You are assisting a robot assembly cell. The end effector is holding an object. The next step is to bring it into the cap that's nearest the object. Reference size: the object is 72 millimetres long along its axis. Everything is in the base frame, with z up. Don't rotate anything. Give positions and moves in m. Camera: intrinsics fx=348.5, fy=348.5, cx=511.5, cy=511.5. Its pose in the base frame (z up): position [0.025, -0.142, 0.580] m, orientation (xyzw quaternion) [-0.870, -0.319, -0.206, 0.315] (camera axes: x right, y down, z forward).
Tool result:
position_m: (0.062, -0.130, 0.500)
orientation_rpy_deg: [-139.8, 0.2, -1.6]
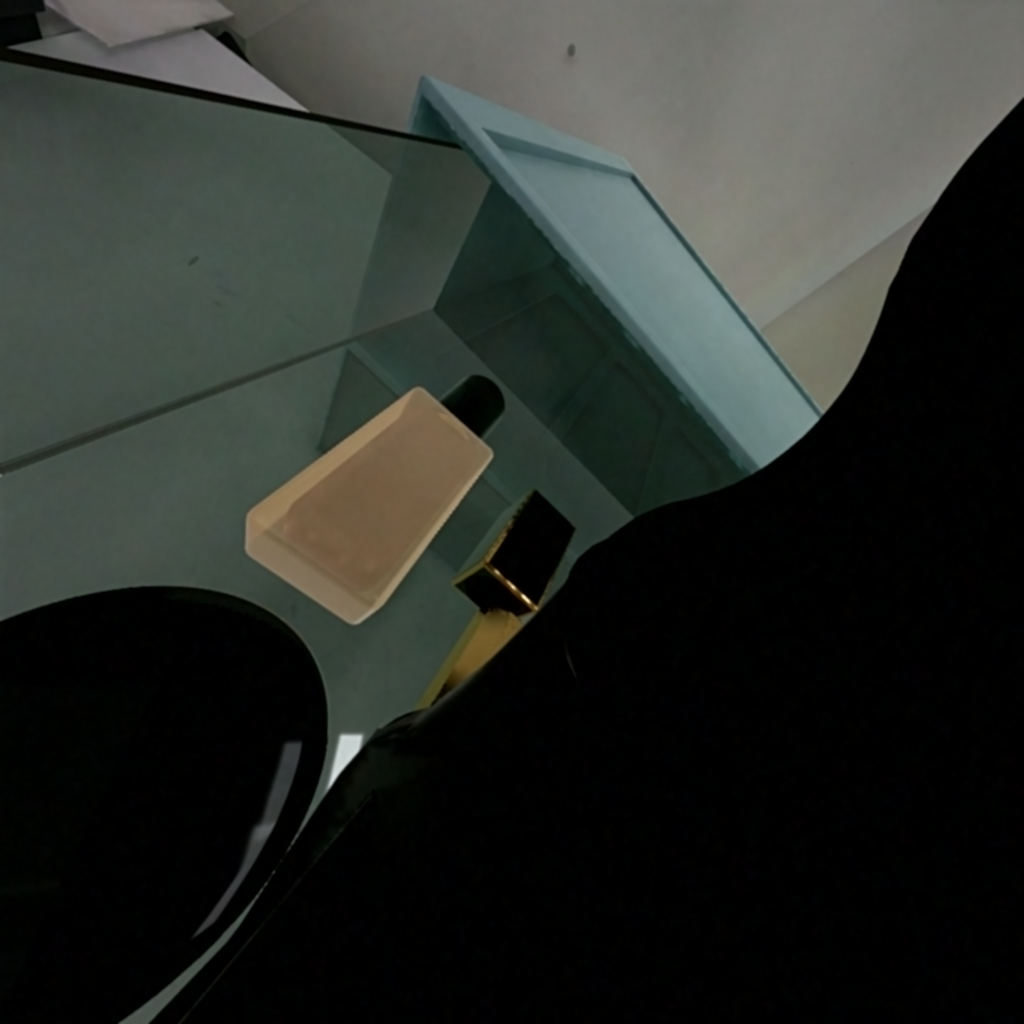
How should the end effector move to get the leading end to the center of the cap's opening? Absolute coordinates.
(0.054, -0.126, 0.500)
